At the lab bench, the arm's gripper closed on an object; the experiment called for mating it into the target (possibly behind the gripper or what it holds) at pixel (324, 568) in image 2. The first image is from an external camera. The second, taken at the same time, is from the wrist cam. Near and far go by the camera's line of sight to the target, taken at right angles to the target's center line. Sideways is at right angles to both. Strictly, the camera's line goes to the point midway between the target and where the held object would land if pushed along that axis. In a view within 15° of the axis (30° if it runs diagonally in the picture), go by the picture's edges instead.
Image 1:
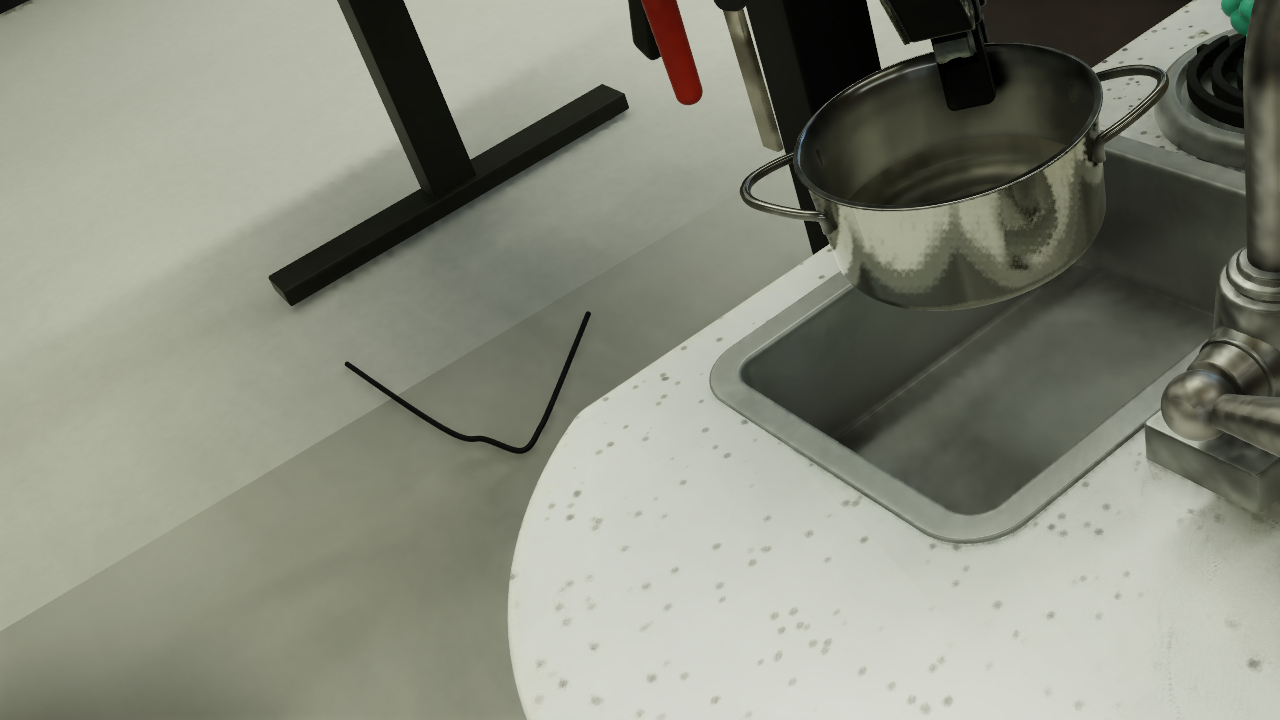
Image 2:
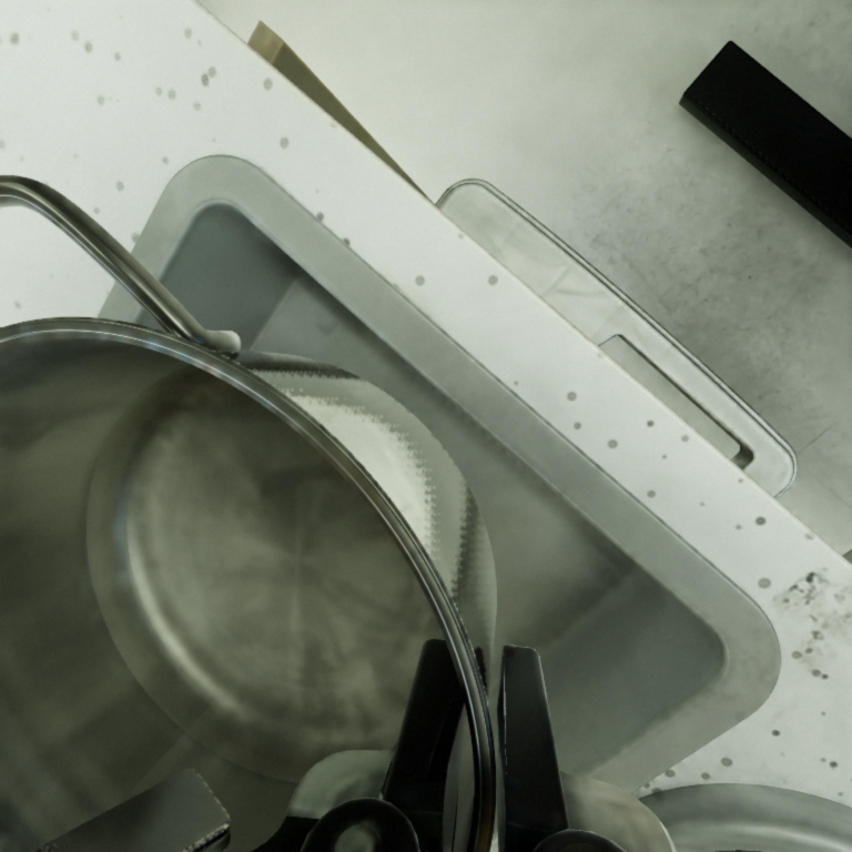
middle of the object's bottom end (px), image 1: (970,239)
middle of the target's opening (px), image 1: (1025,302)
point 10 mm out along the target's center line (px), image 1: (1022,284)
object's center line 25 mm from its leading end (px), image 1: (959,192)
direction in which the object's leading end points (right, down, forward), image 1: [0.31, 0.76, 0.57]
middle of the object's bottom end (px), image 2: (297,557)
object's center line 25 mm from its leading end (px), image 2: (244,600)
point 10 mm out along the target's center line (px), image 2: (311,581)
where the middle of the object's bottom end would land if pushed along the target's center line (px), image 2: (342,517)
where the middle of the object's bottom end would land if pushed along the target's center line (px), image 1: (981,295)
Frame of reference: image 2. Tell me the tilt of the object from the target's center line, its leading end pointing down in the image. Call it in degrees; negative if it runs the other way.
1
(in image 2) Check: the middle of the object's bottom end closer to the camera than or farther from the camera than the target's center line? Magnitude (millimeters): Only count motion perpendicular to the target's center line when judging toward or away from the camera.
20.0 mm closer
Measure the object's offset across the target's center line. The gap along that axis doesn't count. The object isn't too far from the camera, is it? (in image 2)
No, it isn't.
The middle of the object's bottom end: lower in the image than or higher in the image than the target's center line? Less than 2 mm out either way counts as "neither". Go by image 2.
higher
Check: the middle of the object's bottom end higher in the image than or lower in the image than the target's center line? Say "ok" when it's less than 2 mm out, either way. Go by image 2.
higher
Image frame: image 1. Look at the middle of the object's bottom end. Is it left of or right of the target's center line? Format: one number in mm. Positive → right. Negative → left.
-18.6
